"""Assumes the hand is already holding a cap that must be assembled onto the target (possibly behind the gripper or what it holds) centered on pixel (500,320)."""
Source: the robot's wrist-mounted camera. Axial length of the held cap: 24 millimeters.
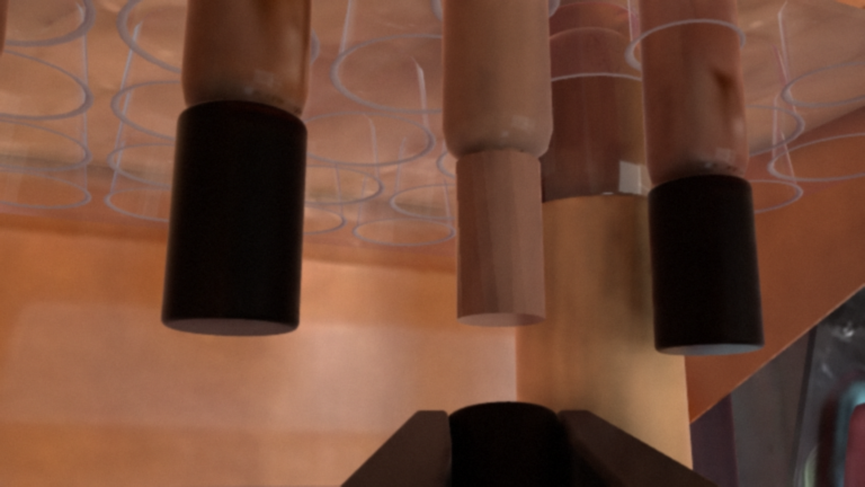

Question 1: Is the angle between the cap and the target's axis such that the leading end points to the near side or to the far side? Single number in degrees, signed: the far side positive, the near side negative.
14
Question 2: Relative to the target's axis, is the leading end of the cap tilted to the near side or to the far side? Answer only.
far side
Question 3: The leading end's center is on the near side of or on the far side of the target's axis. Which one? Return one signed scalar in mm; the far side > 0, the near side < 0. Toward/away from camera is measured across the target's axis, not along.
9.5
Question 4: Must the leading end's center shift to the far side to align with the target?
no
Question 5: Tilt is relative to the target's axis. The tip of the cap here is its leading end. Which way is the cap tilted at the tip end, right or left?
Left
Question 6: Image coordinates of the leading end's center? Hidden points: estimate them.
(501, 416)
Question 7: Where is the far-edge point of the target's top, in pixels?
(500, 327)
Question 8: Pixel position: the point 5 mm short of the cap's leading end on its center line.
(503, 454)
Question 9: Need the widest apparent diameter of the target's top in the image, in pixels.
89
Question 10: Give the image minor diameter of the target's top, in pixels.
14
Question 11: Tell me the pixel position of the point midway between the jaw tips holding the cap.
(493, 449)
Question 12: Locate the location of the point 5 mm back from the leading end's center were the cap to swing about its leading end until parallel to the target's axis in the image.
(502, 455)
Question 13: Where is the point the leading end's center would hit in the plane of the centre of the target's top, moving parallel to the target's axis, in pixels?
(500, 331)
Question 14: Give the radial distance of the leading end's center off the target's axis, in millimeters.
9.5
